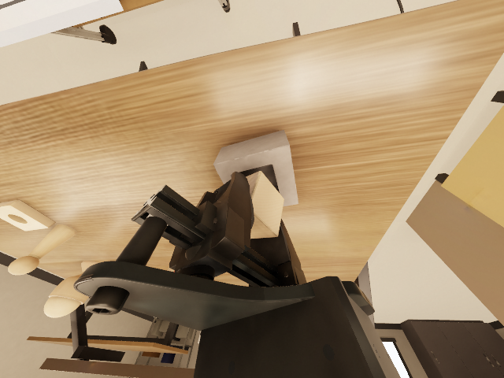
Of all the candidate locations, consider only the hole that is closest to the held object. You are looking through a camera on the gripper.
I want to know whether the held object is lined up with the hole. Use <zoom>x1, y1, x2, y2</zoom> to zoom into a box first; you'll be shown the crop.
<zoom>200, 120, 300, 220</zoom>
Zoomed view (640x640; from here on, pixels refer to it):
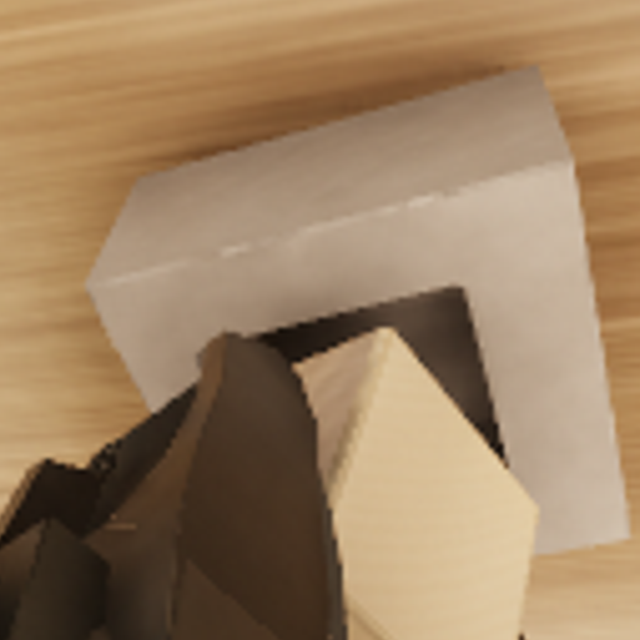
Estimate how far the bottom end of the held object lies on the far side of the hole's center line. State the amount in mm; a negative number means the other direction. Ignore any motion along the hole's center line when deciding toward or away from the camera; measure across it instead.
0
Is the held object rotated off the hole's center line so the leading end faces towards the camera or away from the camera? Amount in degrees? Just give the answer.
10° towards
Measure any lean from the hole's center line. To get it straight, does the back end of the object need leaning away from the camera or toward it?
Toward the camera
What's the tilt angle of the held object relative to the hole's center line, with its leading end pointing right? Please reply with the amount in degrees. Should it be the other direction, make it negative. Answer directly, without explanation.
13
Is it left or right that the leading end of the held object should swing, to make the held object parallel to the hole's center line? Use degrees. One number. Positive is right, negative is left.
-13
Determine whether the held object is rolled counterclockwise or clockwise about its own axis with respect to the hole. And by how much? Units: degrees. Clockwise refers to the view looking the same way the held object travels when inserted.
20° counterclockwise
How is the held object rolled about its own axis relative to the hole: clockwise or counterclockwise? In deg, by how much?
20° counterclockwise
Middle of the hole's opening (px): [360, 430]
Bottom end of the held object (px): [362, 457]
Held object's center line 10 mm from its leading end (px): [340, 525]
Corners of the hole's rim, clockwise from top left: [185, 349], [463, 282], [518, 503], [279, 548]
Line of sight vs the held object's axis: 51°
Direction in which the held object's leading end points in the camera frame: [0.26, -0.73, 0.63]
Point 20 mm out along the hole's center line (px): [356, 551]
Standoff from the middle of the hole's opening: 5 mm
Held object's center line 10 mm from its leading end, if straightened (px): [360, 517]
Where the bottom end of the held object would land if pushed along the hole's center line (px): [363, 433]
